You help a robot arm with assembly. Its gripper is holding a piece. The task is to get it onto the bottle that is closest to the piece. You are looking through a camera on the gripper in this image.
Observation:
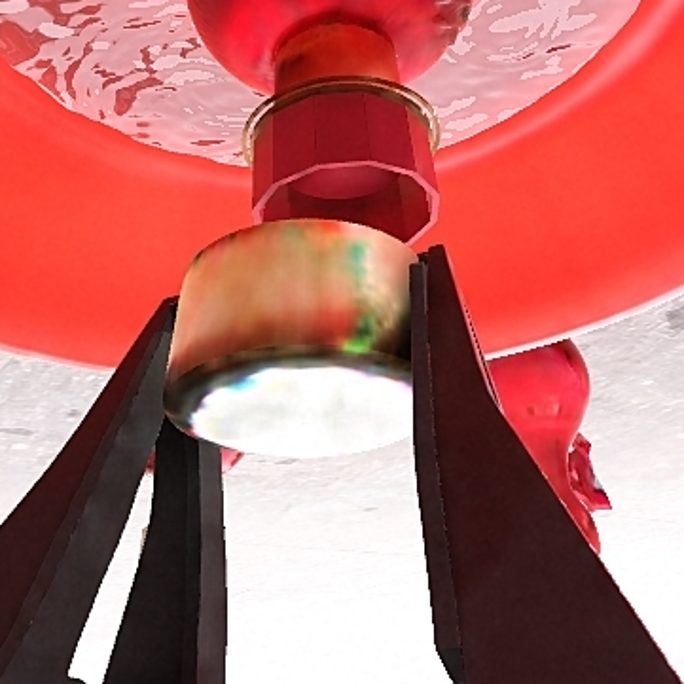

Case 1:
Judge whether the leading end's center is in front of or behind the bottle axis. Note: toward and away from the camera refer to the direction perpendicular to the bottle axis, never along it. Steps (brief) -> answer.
Leading end at (306, 286), bottle at (346, 216)
Gap along the axis ≈ 18.5 mm
Pushed straight on, it lands at (303, 201)
Its miss has a component of 18.2 px toward the viewer
Scale that way ≈ 2.57 px/mm
Offset = 18.2 / 2.57 = 7.1 mm
Final answer: in front

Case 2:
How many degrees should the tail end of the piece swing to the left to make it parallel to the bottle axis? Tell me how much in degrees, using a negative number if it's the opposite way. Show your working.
Leading end at (306, 286)
20 mm back along its center line: (306, 395)
If it were straight, that would be at (310, 397)
The difference has a component of 3.6 px to the left
At about 5.96 px/mm, that's 3.6 / 5.96 = 0.6 mm
Its tail end leans asin(0.6 / 20) = 2° that way, so its leading end points to the right
Final answer: -2

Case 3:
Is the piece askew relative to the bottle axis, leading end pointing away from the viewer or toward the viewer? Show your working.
If it were straight, the piece would be seen about 64° from end-on
It's seen about 61° from end-on
Its tail end leans 64 - 61 = 3° toward the viewer, so its leading end points away from the viewer
Final answer: away
